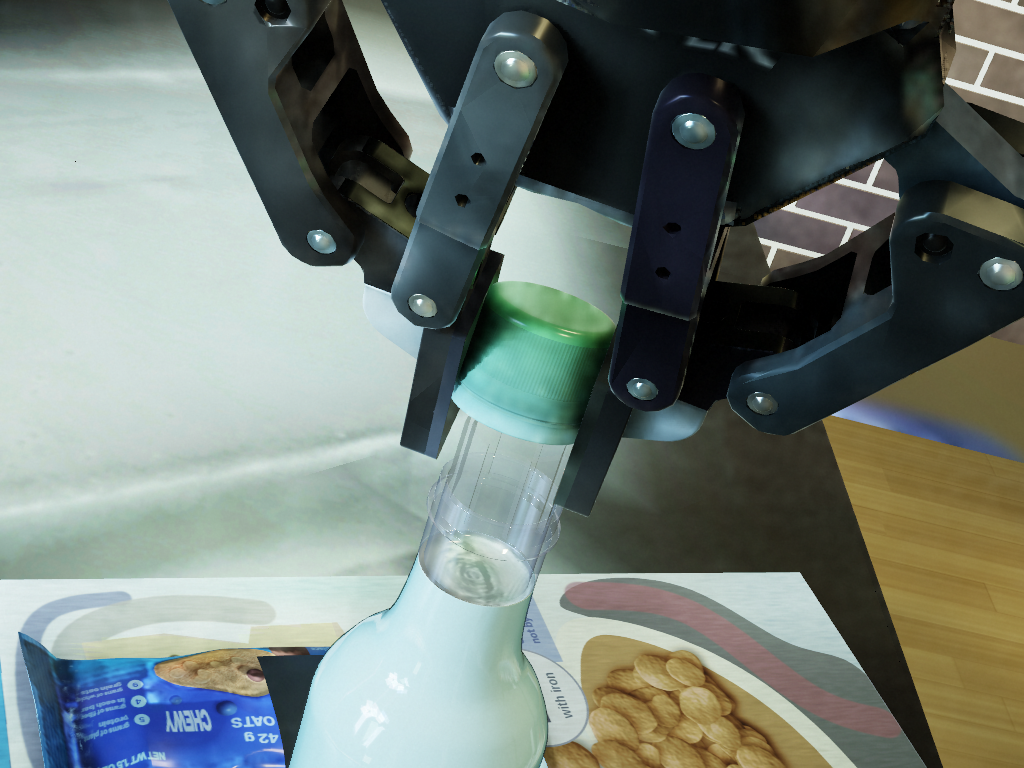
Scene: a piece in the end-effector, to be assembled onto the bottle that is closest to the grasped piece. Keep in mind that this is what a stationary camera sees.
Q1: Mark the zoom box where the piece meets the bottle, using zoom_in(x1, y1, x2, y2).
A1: zoom_in(410, 260, 650, 500)
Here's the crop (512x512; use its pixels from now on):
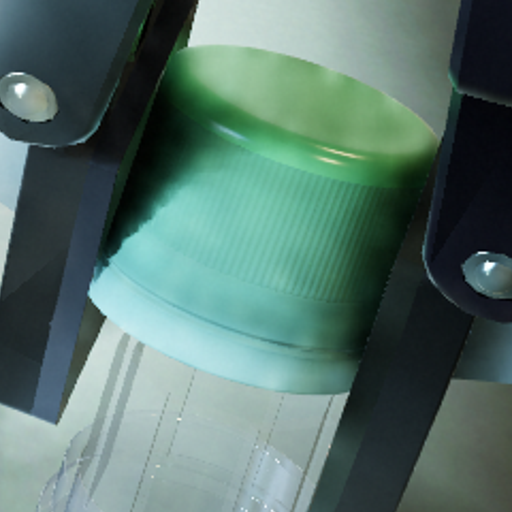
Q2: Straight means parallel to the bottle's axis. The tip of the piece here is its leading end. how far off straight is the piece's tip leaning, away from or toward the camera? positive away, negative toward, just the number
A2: -9.9°
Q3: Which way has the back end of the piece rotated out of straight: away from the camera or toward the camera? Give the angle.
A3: Away from the camera, 9.9°
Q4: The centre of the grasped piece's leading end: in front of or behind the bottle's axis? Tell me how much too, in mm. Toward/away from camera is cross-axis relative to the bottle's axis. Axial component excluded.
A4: Behind, 0.9 mm
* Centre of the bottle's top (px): [238, 360]
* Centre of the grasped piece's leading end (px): [229, 324]
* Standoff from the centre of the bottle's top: 2.6 mm
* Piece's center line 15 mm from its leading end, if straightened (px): [279, 171]
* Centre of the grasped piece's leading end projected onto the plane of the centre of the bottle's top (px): [221, 349]
